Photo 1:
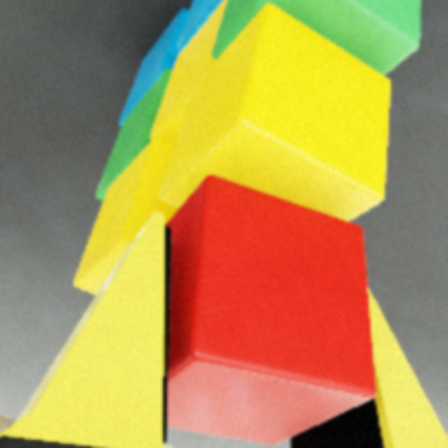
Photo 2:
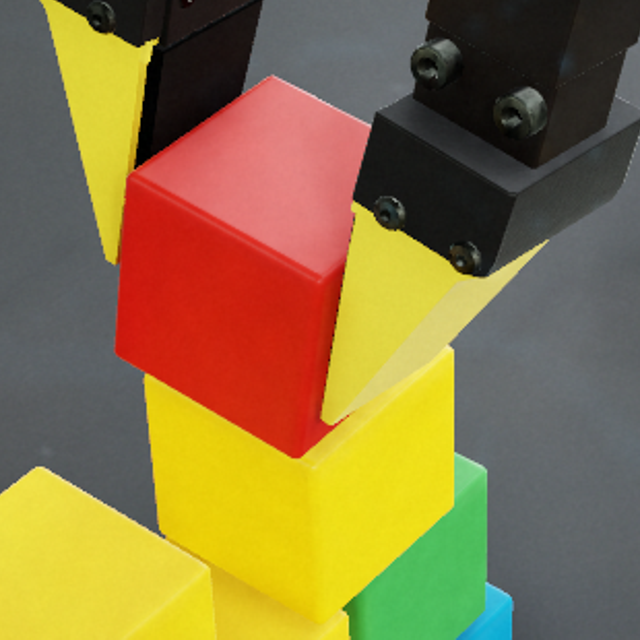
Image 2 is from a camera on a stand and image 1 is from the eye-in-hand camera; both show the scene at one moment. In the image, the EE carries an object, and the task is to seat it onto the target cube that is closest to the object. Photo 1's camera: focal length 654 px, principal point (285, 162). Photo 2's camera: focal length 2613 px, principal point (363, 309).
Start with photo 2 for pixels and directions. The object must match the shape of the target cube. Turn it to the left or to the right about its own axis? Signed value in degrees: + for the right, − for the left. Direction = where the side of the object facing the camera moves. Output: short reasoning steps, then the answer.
Across its leading end, its midline runs from (182, 300) to (366, 405)
Matched to the target cube, that would run from (187, 297) to (361, 409)
So it's rolled about 4° to the right
=> -4

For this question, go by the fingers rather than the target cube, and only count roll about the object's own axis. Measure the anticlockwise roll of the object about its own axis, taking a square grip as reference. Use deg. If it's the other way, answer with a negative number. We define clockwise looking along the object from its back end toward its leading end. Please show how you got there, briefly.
Across its leading end, its midline runs from (182, 300) to (366, 405)
Square in the fingers, that would run from (185, 299) to (364, 407)
So it's rolled about 2° anticlockwise
=> 2

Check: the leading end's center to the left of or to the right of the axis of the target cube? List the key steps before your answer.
Leading end at (273, 352), target cube at (299, 360)
Gap along the axis ≈ 5.5 mm
Pushed straight on, it lands at (274, 383)
Its miss has a component of 25.5 px to the left
Scale that way ≈ 7.57 px/mm
Offset = 25.5 / 7.57 = 3.4 mm
=> left

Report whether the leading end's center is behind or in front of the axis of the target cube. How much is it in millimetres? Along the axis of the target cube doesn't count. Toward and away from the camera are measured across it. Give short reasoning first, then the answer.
Photo 2: leading end at (273, 352), target cube at (299, 360)
Photo 1: leading end at (247, 239), target cube at (266, 200)
Let g be the gap along the axis, d the offset away from photo 2's camera, and s the offset to the right in photo 2
s ≈ -3.4 mm
In photo 2 it looks 1.2 mm out along the axis: 0.75 g + 0.66 d = 1.2
In photo 1 it looks 7.4 mm out along the axis: 0.83 g - 0.54 d - 0.15 s = 7.4
Solving: g = 5.5 mm, d = -4.4 mm
=> in front, 4.4 mm

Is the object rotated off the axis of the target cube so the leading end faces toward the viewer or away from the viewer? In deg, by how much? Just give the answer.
away, 1°

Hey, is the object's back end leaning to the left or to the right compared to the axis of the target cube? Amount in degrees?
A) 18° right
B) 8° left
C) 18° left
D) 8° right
D

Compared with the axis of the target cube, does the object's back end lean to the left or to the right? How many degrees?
right, 8°
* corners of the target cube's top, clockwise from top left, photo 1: (154, 200), (238, 119), (388, 201), (287, 262)
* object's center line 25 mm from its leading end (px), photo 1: (241, 377)
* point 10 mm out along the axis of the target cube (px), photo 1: (257, 249)
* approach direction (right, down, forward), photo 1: [0.14, -0.78, 0.61]
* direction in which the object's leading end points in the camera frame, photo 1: [0.00, -0.79, 0.62]
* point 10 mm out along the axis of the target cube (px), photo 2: (296, 302)
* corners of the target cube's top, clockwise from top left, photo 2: (138, 373), (286, 259), (459, 346), (313, 470)
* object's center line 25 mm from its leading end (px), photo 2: (291, 201)
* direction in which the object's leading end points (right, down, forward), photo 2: [-0.11, 0.76, 0.64]
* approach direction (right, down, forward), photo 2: [0.02, 0.76, 0.64]
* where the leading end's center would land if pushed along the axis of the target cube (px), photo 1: (252, 214)

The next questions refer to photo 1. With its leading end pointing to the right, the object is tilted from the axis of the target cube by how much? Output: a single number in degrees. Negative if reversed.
-8

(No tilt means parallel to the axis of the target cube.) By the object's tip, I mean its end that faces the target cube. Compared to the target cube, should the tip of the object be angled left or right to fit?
Right.
